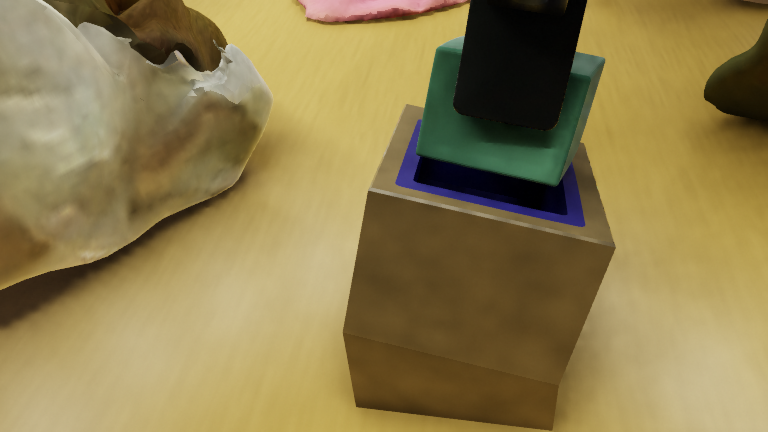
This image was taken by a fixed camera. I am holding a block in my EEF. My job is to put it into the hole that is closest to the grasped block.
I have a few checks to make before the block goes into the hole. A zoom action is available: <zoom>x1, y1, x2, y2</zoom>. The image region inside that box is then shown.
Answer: <zoom>310, 50, 640, 380</zoom>
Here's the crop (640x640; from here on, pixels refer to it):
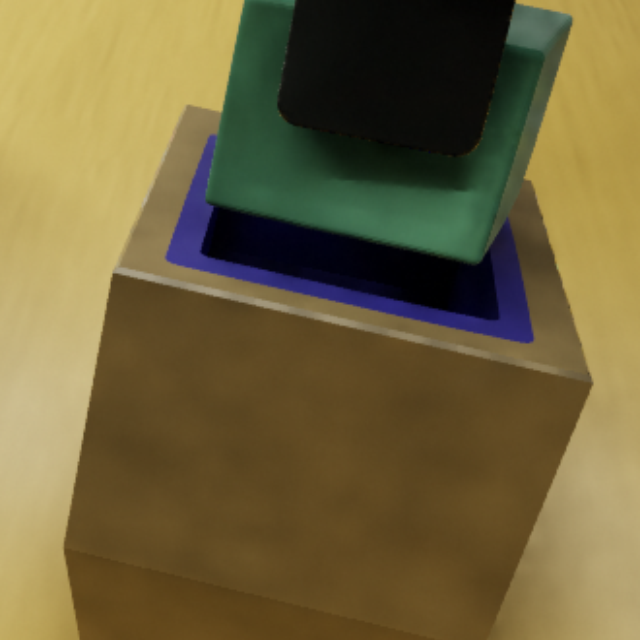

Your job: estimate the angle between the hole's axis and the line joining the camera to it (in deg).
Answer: 67°

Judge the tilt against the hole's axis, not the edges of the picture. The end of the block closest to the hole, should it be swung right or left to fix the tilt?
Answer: It should be swung left.

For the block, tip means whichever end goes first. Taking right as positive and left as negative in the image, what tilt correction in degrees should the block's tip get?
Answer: -3°

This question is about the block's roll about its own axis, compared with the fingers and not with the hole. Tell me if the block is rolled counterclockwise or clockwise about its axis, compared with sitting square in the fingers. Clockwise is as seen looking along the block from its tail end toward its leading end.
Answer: Clockwise

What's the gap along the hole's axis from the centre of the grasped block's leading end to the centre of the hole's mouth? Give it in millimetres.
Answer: 3 mm

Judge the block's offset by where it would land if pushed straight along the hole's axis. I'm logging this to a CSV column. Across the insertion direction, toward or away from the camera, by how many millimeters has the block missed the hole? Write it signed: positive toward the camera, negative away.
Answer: -1

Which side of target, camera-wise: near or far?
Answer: Far.

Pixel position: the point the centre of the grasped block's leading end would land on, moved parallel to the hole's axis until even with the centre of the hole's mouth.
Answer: [363, 223]

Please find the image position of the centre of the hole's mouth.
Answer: [353, 225]

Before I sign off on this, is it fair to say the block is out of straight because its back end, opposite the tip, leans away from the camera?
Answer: Yes

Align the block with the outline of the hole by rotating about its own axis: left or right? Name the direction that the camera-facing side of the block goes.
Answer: Right

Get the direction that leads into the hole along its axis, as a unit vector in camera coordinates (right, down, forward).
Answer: [-0.17, 0.86, 0.49]

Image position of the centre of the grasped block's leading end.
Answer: [369, 203]

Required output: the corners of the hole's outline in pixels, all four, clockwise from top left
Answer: [231, 145], [480, 200], [504, 324], [199, 255]

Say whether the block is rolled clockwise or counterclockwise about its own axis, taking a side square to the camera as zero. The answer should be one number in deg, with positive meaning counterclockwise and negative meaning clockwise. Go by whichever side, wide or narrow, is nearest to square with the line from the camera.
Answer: -9

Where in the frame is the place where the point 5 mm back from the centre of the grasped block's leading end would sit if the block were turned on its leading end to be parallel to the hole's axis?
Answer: [379, 167]

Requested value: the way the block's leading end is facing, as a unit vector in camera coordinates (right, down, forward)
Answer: [-0.14, 0.90, 0.42]
